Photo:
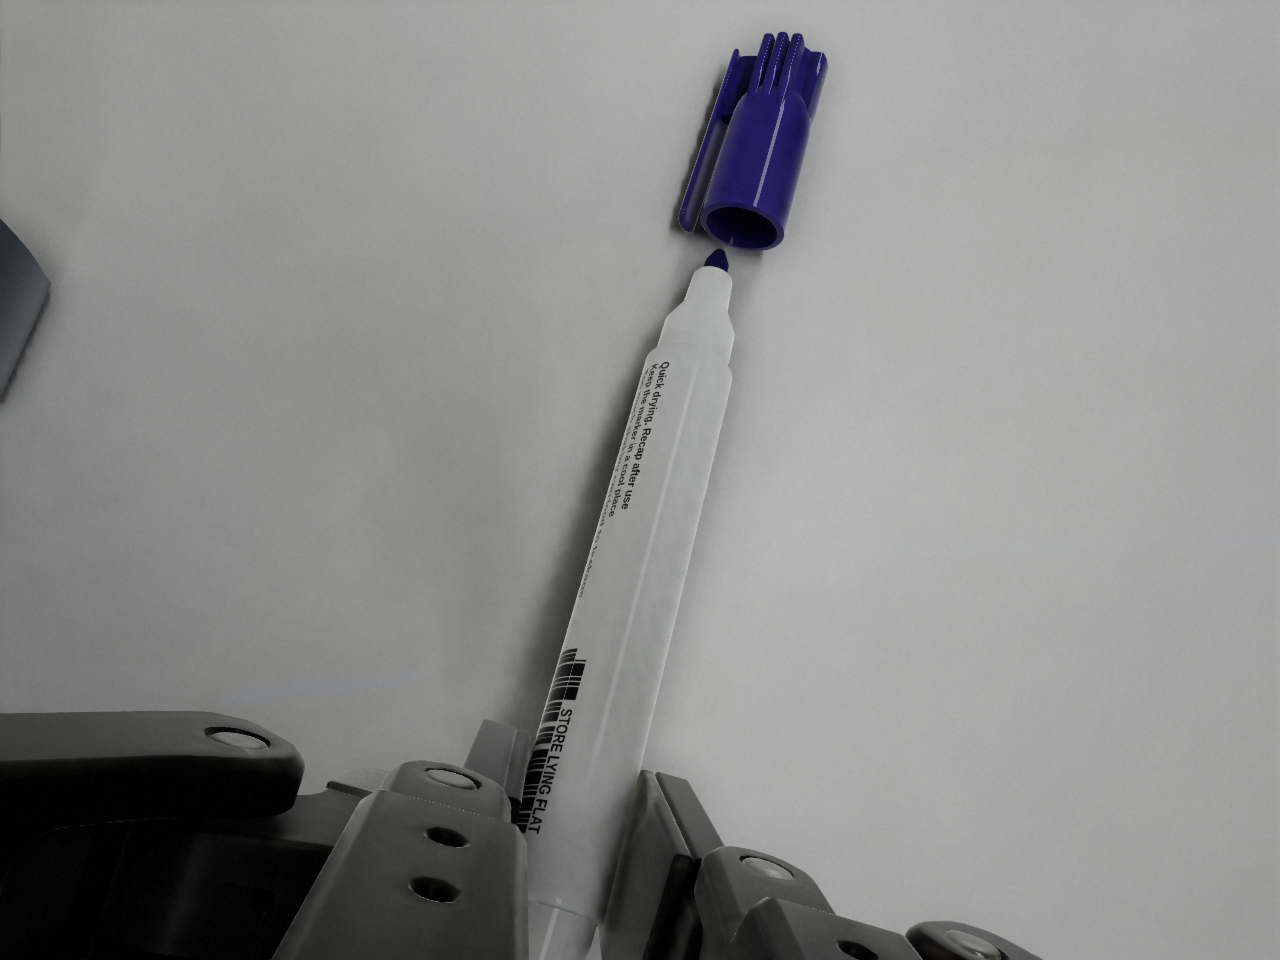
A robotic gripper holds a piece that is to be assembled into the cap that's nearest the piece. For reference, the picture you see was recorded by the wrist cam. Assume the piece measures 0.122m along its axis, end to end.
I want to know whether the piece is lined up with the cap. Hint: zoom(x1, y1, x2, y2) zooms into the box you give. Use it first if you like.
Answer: zoom(580, 130, 830, 380)
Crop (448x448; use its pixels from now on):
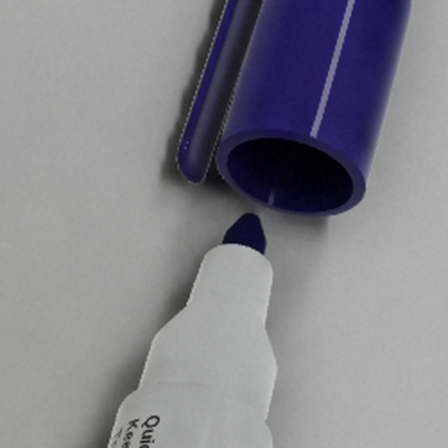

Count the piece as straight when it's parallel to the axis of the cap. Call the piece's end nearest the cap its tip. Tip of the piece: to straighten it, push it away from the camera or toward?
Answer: Toward

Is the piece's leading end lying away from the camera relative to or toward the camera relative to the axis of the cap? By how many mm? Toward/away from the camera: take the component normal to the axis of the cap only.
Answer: 3 mm away
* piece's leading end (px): (251, 216)
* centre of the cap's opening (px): (289, 176)
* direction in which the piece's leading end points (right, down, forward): [0.23, -0.83, 0.50]
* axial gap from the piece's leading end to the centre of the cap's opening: 4 mm
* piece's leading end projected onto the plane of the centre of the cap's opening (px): (261, 181)
